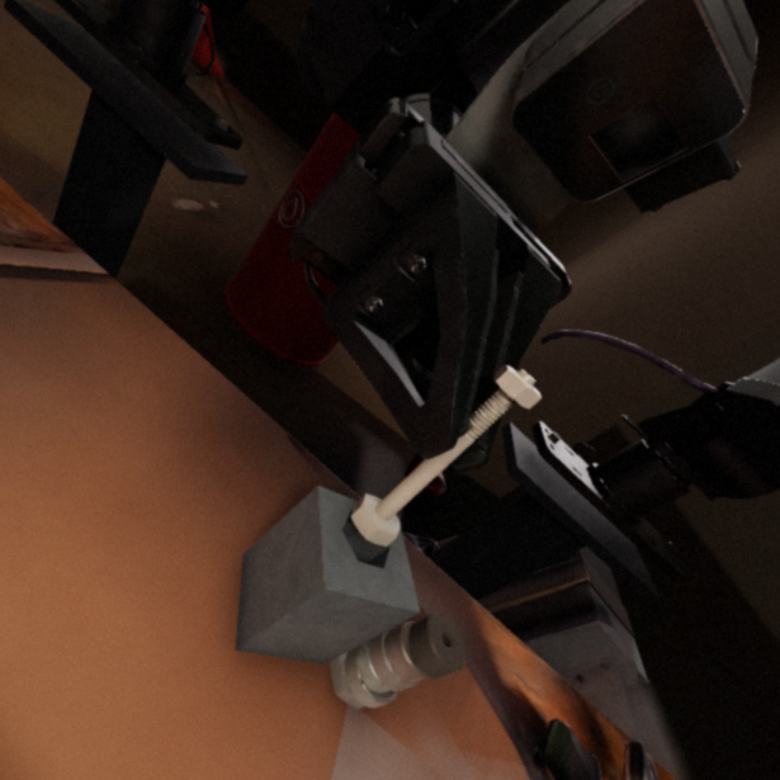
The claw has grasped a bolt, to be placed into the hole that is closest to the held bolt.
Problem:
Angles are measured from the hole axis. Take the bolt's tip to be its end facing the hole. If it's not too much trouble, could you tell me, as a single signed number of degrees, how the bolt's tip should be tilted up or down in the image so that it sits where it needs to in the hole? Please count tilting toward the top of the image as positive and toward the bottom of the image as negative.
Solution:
+5.4°
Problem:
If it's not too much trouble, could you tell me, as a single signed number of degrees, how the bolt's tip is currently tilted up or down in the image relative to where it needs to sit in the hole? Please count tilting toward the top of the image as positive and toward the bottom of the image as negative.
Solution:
-5.4°
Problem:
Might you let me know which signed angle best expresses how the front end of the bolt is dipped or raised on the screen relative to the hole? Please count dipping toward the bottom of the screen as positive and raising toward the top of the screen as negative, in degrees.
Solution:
+5.4°
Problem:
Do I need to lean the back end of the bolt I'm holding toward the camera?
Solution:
Yes.
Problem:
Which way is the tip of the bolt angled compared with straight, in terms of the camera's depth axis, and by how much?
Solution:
Toward the camera, 4.6°
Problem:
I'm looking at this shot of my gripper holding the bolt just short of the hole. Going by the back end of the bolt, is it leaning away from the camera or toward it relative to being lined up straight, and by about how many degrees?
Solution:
Away from the camera, 4.6°
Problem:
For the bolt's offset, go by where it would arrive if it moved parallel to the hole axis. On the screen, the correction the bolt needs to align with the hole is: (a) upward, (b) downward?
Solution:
(b) downward
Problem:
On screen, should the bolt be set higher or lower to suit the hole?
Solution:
lower
